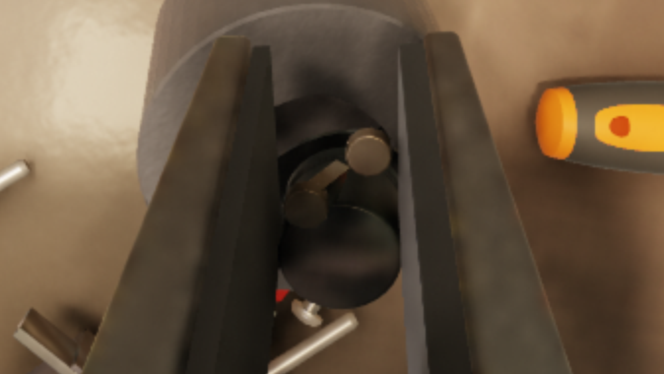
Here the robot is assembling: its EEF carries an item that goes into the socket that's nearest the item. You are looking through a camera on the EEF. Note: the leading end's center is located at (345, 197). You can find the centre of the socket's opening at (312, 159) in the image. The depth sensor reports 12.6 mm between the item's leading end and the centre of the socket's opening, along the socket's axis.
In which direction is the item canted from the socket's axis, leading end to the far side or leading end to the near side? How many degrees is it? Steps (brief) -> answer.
If it were straight, the item would be seen about 38° from end-on
It's seen about 31° from end-on
Its back end leans 38 - 31 = 7° to the near side, so its leading end points to the far side
Answer: far side, 7 degrees

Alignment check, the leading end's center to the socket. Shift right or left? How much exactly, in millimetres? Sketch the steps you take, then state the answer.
Leading end at (345, 197), socket at (312, 159)
Gap along the axis ≈ 12.6 mm
Pushed straight in, it lands at (336, 144)
Its miss has a component of 25.7 px right
Scale that way ≈ 6.73 px/mm
Offset = 25.7 / 6.73 = 3.8 mm
Answer: left, 3.8 mm

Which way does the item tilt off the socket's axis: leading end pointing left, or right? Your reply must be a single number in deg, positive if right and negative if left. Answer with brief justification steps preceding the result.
Leading end at (345, 197)
20 mm back along its center line: (337, 289)
If it were straight, that would be at (365, 303)
The difference has a component of 25.1 px left
At about 8.6 px/mm, that's 25.1 / 8.6 = 2.9 mm
Its back end leans asin(2.9 / 20) = 8° that way, so its leading end points right
Answer: +8

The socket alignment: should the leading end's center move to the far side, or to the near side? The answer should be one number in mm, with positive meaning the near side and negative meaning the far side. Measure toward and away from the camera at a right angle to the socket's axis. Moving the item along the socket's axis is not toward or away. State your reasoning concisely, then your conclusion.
Leading end at (345, 197), socket at (312, 159)
Gap along the axis ≈ 12.6 mm
Pushed straight in, it lands at (336, 144)
Its miss has a component of 9.7 px to the near side
Scale that way ≈ 5.58 px/mm
Offset = 9.7 / 5.58 = 1.7 mm
Answer: -1.7

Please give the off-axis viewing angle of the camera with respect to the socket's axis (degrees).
35 degrees

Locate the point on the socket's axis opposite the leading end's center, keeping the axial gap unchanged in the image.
(319, 212)
